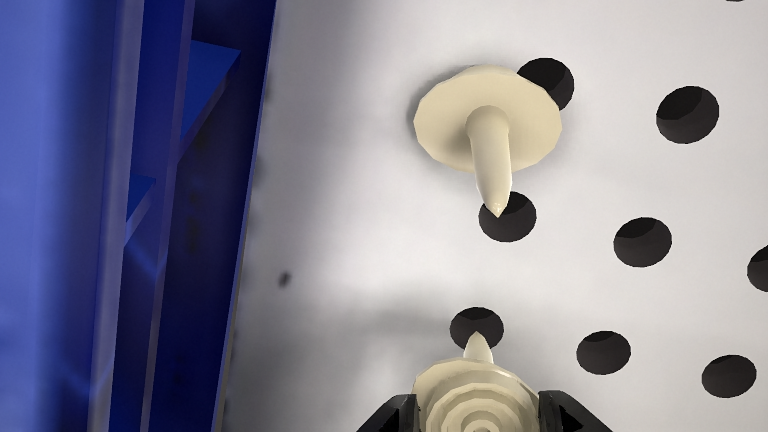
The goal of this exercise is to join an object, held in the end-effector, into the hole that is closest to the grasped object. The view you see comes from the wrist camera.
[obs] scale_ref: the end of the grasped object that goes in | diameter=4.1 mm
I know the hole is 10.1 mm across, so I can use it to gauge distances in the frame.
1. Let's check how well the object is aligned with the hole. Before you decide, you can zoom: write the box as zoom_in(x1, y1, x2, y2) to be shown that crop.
zoom_in(350, 222, 560, 432)
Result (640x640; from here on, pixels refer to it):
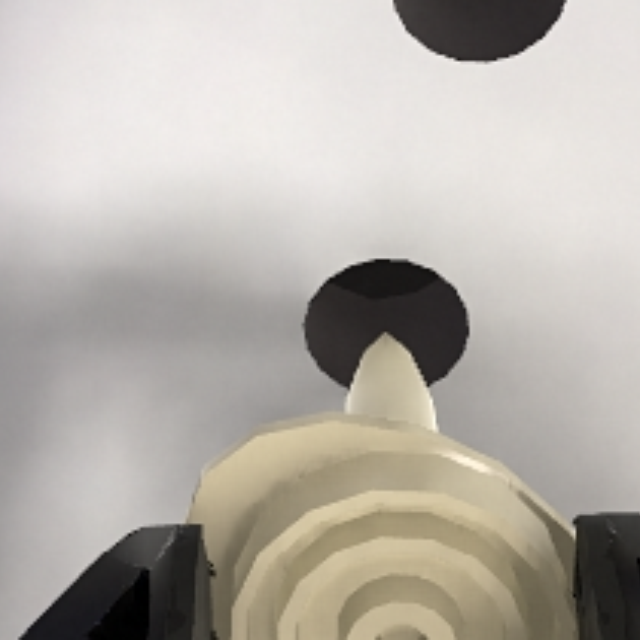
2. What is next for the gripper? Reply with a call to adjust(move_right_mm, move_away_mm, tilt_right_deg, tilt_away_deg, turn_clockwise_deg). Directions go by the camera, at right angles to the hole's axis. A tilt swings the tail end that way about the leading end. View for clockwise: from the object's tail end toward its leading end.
adjust(0.1, 0.0, 0, 11, 0)
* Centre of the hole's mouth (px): x=386, y=328
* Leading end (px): x=385, y=331
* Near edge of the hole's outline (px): x=382, y=258
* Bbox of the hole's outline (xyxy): [304, 258, 468, 396]
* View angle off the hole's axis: 34 deg
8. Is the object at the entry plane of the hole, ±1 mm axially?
Yes
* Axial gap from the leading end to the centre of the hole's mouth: 0 mm
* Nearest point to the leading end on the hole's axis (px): x=386, y=332
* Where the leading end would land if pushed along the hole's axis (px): x=385, y=327
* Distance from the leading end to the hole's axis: 0 mm
